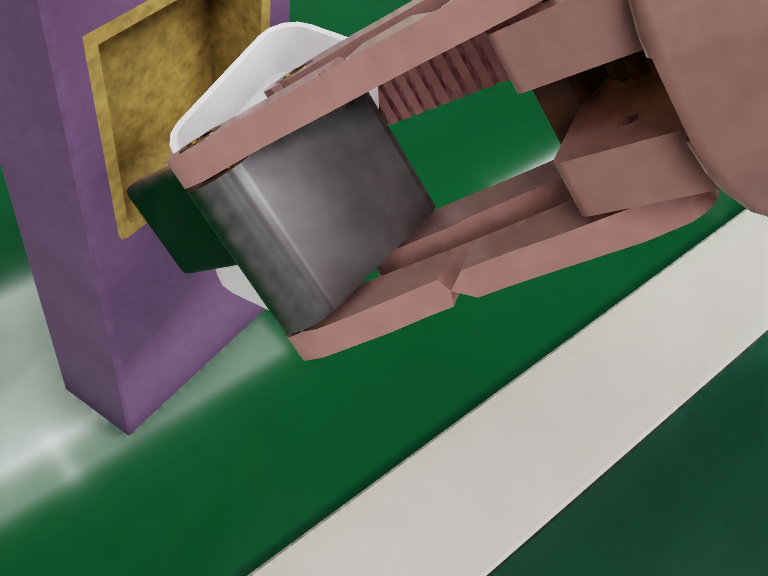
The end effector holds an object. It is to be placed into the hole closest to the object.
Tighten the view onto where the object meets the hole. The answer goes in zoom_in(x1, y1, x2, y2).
zoom_in(0, 0, 430, 430)
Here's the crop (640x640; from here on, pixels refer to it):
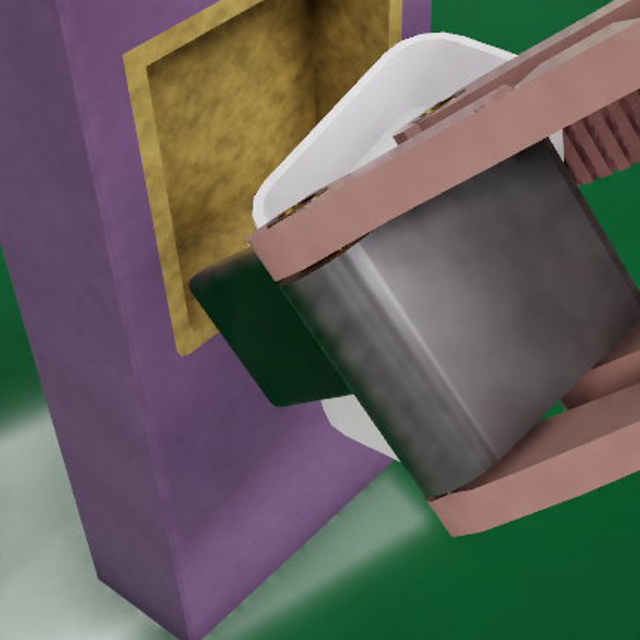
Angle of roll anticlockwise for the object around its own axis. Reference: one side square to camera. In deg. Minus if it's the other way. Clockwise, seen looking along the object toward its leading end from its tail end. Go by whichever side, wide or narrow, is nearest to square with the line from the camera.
-34.3
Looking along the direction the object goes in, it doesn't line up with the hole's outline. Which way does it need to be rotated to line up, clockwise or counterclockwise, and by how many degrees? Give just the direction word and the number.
clockwise 9.9
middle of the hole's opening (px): (287, 138)
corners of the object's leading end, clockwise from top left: (401, 34), (442, 250), (316, 405), (243, 202)
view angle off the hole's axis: 56.0°
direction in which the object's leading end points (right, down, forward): [-0.87, -0.39, 0.31]
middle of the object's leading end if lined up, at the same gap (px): (376, 189)
